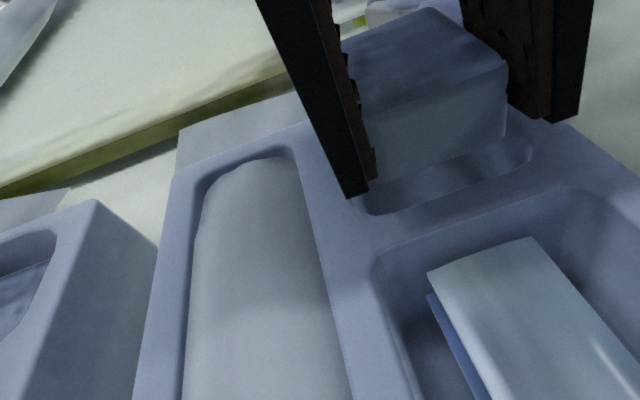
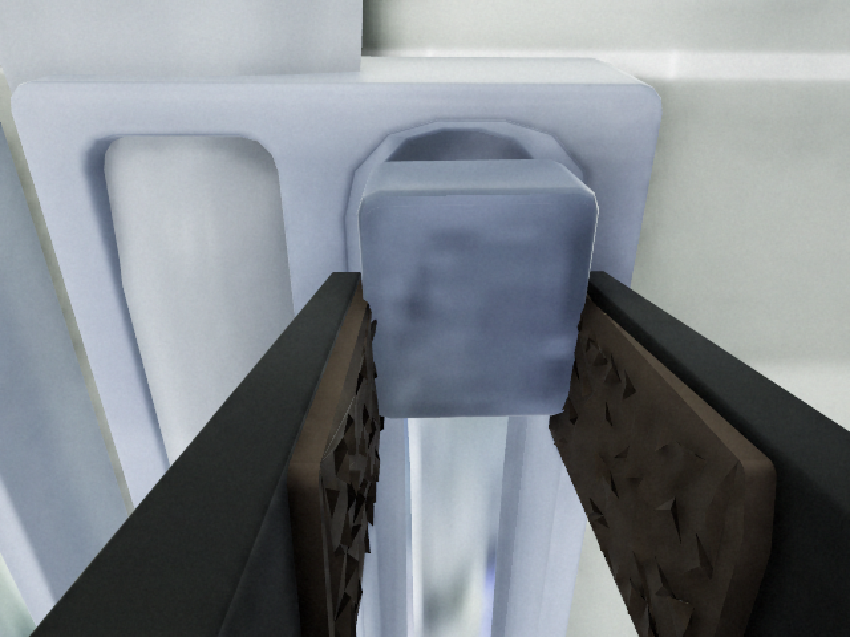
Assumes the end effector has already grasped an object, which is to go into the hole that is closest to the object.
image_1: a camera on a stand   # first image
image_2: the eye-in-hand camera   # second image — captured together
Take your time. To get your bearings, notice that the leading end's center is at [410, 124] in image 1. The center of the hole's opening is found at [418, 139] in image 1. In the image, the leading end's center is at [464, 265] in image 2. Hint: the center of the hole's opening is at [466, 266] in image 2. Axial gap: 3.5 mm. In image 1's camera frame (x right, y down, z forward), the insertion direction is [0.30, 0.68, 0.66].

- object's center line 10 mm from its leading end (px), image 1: [404, 86]
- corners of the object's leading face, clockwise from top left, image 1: [336, 111], [438, 71], [510, 142], [375, 193]
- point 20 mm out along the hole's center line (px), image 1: [404, 57]
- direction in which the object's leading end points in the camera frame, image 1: [0.29, 0.66, 0.70]
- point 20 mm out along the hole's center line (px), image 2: [478, 322]
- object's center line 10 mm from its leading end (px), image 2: [470, 294]
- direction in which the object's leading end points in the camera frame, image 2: [-0.02, -0.48, 0.88]
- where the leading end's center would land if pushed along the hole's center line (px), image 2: [462, 257]
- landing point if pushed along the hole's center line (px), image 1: [413, 137]

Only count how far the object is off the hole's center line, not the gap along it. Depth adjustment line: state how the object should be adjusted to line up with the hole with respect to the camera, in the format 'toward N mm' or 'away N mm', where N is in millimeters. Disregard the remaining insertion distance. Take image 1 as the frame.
toward 1.3 mm

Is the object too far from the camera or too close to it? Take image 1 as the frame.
Too far from the camera, by 1.3 mm.

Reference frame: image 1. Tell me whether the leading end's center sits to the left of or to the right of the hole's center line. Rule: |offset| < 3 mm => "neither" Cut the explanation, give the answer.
neither

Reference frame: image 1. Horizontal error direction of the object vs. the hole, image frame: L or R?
L

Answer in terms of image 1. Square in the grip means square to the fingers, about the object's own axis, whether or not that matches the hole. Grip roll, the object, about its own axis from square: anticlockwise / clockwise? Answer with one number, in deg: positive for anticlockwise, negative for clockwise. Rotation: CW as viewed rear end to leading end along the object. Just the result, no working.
+1

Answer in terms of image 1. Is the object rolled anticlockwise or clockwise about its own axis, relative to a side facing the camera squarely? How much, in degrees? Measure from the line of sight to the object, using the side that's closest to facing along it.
17° anticlockwise

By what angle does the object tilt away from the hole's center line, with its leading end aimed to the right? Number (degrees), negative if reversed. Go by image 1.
-1

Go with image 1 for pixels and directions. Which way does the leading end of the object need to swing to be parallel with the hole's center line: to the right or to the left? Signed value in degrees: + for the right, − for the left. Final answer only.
+1

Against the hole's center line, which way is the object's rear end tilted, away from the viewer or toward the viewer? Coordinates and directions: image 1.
toward

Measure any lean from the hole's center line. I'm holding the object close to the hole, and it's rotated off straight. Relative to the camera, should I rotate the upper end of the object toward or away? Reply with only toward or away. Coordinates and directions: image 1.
away

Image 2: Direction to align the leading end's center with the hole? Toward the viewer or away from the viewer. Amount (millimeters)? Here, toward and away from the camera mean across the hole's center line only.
1.6 mm away

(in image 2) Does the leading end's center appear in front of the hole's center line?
yes
